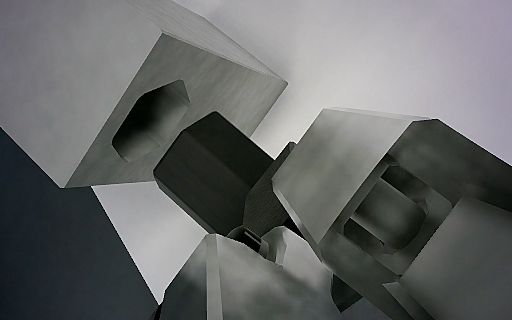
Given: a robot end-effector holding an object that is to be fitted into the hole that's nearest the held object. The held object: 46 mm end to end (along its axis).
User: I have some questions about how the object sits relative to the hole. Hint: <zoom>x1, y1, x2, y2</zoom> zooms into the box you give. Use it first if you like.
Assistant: <zoom>60, 30, 250, 220</zoom>
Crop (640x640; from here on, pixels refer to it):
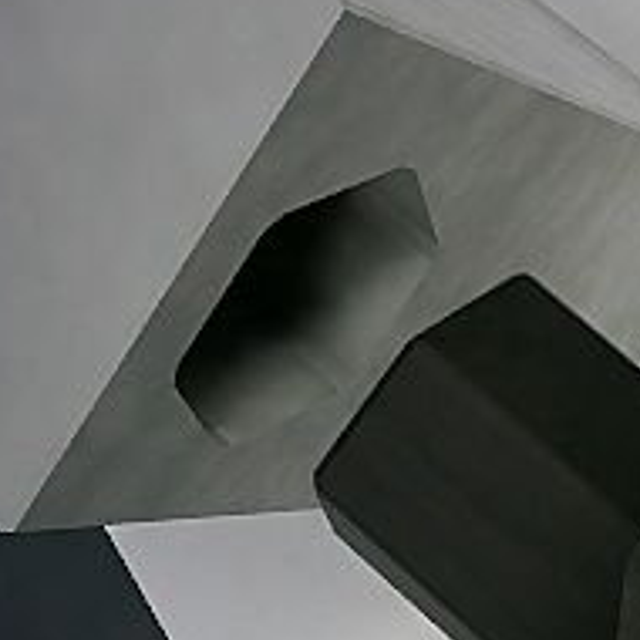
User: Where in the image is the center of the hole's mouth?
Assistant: (314, 310)
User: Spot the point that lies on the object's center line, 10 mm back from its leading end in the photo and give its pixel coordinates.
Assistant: (532, 494)
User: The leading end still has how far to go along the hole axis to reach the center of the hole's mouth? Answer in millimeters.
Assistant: 10 mm
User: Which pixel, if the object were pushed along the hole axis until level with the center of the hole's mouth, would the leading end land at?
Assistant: (319, 306)
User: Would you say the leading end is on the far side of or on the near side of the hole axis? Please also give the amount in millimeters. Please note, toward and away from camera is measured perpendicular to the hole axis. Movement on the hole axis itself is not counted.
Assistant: 0 mm
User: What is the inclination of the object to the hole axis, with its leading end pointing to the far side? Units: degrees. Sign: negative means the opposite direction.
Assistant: -7
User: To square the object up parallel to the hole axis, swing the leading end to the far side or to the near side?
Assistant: far side
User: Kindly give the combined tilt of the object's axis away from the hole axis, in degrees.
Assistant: 7
